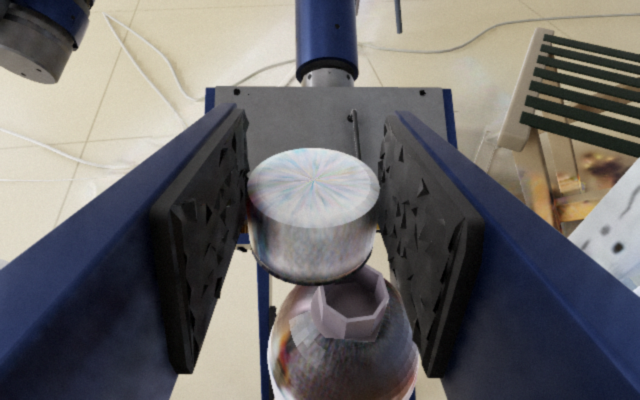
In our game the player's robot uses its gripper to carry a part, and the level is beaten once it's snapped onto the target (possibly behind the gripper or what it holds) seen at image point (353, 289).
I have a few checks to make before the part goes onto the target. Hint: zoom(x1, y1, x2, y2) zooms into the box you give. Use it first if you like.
zoom(170, 50, 520, 400)
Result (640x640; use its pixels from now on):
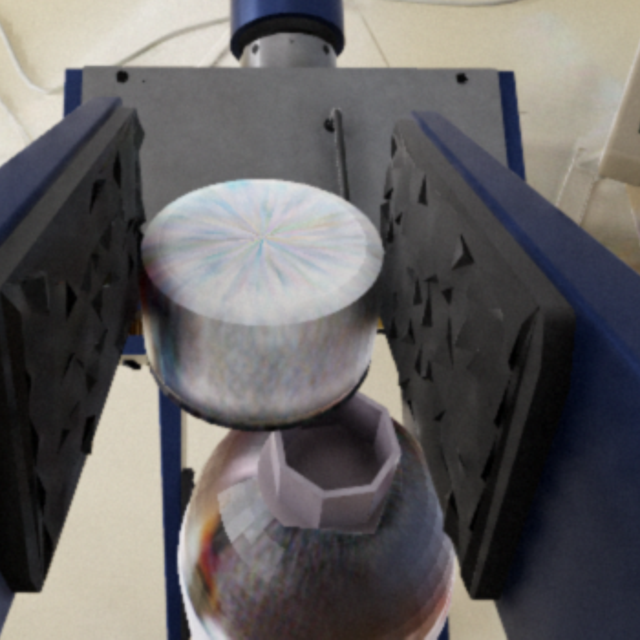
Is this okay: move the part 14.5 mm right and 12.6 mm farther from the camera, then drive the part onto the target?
No. Swing the part's back end 8° closer to the camera, pivoting on its leading end. Then make that move, and guide it straight on.
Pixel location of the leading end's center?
x=259, y=341
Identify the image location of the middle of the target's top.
x=335, y=437
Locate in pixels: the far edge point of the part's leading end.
x=273, y=271
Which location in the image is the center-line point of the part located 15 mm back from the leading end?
x=261, y=258
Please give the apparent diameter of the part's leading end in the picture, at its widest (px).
225 px
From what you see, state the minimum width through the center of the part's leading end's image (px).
161 px
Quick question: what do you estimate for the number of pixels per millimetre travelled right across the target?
4.9
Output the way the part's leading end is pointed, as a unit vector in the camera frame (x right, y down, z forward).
[-0.03, 0.77, 0.63]
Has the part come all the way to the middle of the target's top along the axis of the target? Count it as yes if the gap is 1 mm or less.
No
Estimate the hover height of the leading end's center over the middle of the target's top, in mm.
46.3 mm
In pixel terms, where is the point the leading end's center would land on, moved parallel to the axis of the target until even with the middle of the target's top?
x=256, y=485
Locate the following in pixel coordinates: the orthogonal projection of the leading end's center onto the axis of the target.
x=364, y=287
